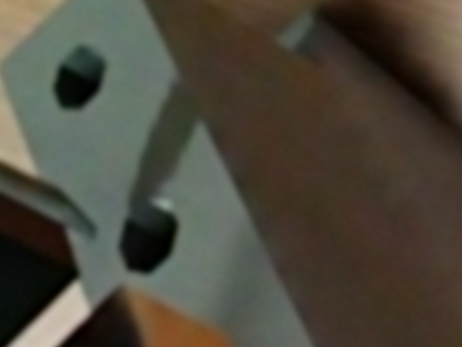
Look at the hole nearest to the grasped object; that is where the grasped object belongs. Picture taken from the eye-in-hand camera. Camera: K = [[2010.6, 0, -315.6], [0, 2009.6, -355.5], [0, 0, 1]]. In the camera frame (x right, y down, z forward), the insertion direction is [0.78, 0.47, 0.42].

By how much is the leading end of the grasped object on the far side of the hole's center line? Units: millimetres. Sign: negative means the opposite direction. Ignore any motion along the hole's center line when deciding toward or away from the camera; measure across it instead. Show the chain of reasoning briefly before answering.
Leading end at [91, 234], hole at [148, 236]
Gap along the axis ≈ 4.4 mm
Pushed straight in, it lands at [116, 247]
Its miss has a component of 24.8 px farther from the camera
Scale that way ≈ 6.0 px/mm
Offset = 24.8 / 6.0 = 4.1 mm
Answer: 4.1
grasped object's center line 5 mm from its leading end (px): [60, 220]
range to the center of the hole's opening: 25.6 cm
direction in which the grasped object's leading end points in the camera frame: [0.81, 0.44, 0.38]
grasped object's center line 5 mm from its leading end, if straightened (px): [61, 219]
